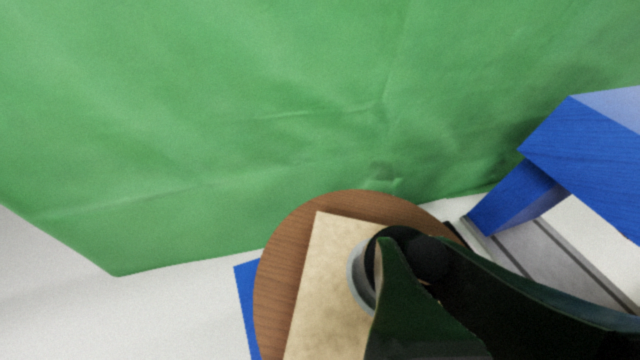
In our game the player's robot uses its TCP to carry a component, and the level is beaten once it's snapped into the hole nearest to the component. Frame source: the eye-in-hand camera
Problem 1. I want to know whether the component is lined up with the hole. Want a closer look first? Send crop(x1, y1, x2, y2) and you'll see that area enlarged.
crop(290, 180, 460, 350)
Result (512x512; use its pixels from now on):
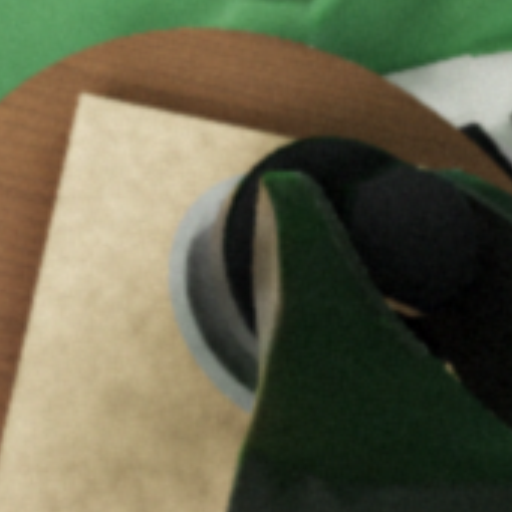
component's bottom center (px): (319, 266)
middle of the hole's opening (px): (295, 288)
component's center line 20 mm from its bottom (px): (356, 253)
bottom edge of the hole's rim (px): (319, 415)
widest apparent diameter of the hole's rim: 250 px
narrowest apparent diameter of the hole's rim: 198 px
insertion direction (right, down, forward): [-0.11, 0.65, 0.75]
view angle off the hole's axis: 29°
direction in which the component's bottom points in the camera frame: [-0.02, 0.44, 0.90]
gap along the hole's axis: 6.6 mm
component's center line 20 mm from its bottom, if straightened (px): (360, 221)
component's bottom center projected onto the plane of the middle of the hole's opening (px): (307, 279)
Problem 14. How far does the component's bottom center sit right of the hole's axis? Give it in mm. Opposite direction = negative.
+2.7
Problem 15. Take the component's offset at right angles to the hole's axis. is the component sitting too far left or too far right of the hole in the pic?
too far right
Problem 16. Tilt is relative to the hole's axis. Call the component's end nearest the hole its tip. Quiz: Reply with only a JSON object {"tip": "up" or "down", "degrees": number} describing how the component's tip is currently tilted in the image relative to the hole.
{"tip": "up", "degrees": 15}
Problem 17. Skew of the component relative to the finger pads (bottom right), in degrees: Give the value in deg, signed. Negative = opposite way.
0
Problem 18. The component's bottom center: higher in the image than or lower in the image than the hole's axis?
higher
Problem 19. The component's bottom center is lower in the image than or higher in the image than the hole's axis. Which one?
higher
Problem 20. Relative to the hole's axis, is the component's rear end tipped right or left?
left
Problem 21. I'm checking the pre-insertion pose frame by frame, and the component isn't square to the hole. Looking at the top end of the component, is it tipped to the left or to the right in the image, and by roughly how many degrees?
To the left, about 5°
